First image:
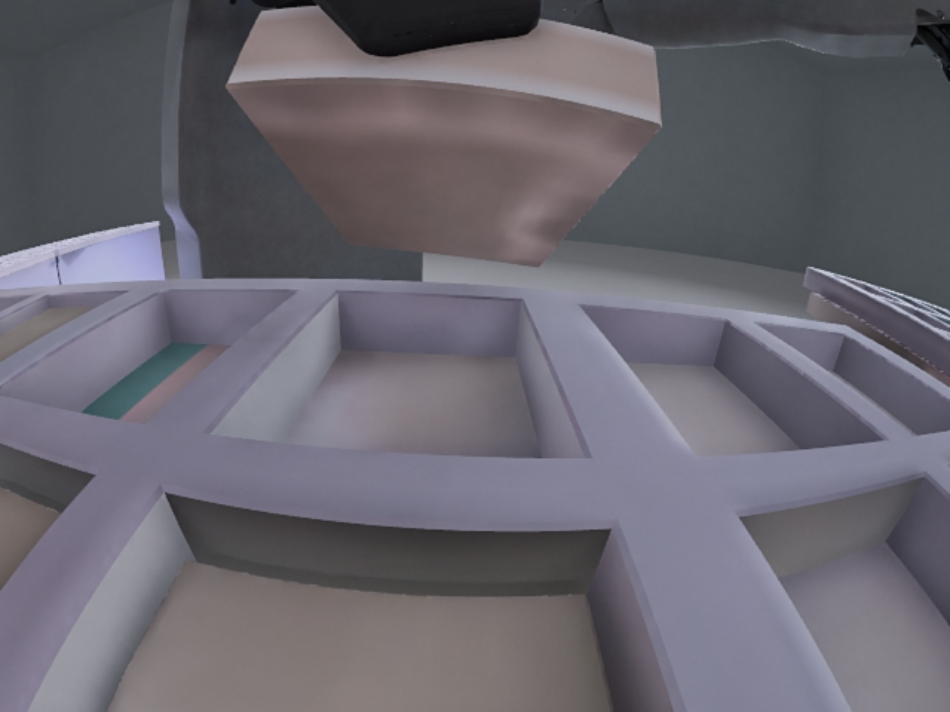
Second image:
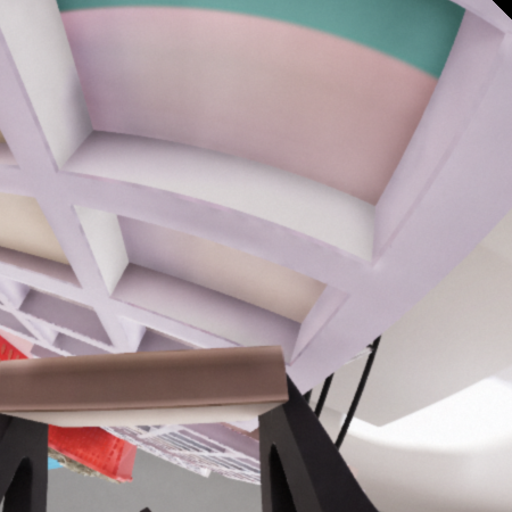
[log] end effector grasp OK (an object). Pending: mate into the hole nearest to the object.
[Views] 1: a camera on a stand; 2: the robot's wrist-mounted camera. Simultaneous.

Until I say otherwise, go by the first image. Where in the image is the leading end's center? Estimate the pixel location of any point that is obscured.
(440, 204)
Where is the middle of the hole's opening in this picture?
(414, 343)
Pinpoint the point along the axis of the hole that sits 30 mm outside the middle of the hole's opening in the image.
(419, 146)
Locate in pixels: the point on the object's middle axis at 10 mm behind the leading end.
(450, 141)
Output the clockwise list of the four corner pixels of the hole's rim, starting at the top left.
(337, 292), (522, 300), (589, 456), (205, 433)
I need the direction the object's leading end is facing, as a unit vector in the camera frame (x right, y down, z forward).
[-0.12, 0.99, -0.04]
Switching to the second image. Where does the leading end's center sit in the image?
(145, 374)
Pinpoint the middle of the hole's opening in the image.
(199, 293)
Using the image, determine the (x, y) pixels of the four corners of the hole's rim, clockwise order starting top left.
(70, 204), (350, 292), (289, 365), (109, 297)
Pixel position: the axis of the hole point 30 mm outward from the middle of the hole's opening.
(146, 412)
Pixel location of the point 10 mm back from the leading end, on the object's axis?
(146, 419)
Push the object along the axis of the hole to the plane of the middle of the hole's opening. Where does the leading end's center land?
(182, 294)
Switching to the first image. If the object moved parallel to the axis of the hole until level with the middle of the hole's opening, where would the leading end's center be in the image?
(435, 356)
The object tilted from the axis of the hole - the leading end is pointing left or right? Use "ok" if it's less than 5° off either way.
left
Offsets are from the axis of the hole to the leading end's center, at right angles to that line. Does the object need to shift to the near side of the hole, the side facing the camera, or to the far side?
far
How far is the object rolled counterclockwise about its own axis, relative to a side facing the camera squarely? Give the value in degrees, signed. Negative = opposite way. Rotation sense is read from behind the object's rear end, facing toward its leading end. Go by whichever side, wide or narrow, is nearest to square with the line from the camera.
-4
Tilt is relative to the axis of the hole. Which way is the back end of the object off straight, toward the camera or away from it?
Away from the camera, by 25°.
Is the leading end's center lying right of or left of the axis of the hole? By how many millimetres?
right, 3 mm
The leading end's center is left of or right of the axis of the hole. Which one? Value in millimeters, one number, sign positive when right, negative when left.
3
